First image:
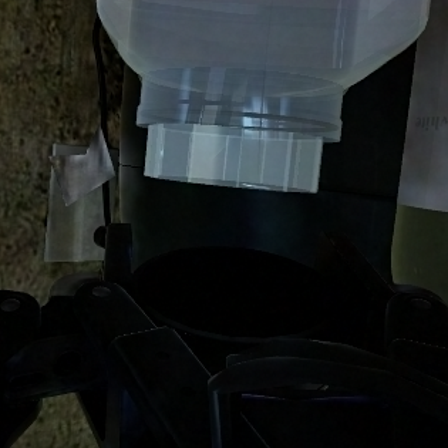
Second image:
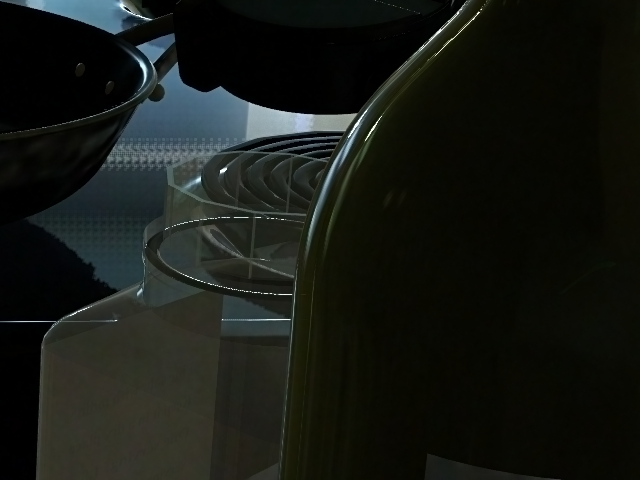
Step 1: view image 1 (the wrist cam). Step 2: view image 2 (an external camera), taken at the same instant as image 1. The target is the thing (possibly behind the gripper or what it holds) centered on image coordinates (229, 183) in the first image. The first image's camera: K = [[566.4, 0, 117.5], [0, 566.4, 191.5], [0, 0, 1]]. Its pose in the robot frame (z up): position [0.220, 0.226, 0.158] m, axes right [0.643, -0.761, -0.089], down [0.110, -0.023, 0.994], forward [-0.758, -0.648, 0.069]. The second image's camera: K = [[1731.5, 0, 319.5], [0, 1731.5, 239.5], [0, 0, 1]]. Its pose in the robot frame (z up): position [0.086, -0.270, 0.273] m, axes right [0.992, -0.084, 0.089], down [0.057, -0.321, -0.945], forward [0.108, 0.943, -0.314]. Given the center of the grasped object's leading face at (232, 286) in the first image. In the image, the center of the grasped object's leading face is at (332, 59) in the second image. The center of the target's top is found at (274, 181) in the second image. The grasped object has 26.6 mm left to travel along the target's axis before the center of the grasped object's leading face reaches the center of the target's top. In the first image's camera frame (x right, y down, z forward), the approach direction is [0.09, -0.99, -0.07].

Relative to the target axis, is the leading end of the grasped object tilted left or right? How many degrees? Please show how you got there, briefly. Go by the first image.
Leading end at (232, 286)
10 mm back along its center line: (230, 319)
If it were straight, that would be at (228, 322)
The difference has a component of 1.0 px right
At about 3.82 px/mm, that's 1.0 / 3.82 = 0.3 mm
Its back end leans asin(0.3 / 10) = 2° that way, so its leading end points left
Answer: 2 degrees left

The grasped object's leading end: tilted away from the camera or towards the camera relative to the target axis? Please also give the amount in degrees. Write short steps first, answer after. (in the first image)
Leading end at (232, 286)
10 mm back along its center line: (230, 319)
If it were straight, that would be at (228, 322)
The difference has a component of 2.5 px away from the camera
At about 1.02 px/mm, that's 2.5 / 1.02 = 2.5 mm
Its back end leans asin(2.5 / 10) = 14° that way, so its leading end points towards the camera
Answer: 14 degrees towards

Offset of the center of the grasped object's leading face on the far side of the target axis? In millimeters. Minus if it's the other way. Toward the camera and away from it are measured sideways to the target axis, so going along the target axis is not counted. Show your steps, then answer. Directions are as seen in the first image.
The first image: leading end at (232, 286), target at (229, 183)
The second image: leading end at (332, 59), target at (274, 181)
Let g be the gap along the axis, d the offset away from the first image's camera, and s the offset to the right in the first image
s ≈ 3.8 mm
In the first image it looks 27.0 mm out along the axis: 1.0 g - 0.04 d = 27.0
In the second image it looks 10.5 mm across the axis (right is positive): -0.54 d + 0.84 s = 10.5
Solving: g = 26.5 mm, d = -13.5 mm
Answer: -13.5
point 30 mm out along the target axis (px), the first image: (218, 286)
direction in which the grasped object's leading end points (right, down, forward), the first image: [0.01, -0.95, -0.30]
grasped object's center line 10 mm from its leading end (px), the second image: (331, 17)
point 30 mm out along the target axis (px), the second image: (285, 48)
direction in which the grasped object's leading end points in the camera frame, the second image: [0.02, 0.86, 0.52]
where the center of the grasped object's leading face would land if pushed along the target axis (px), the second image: (321, 173)
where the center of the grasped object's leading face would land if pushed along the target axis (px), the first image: (243, 186)

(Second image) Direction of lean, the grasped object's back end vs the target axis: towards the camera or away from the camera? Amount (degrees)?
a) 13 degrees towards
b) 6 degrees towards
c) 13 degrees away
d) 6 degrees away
a

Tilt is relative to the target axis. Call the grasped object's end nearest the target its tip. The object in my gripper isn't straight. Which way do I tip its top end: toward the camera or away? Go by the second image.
Away from the camera.

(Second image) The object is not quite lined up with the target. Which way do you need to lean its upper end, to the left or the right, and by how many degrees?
To the right, 6°

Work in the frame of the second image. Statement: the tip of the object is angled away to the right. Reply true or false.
true
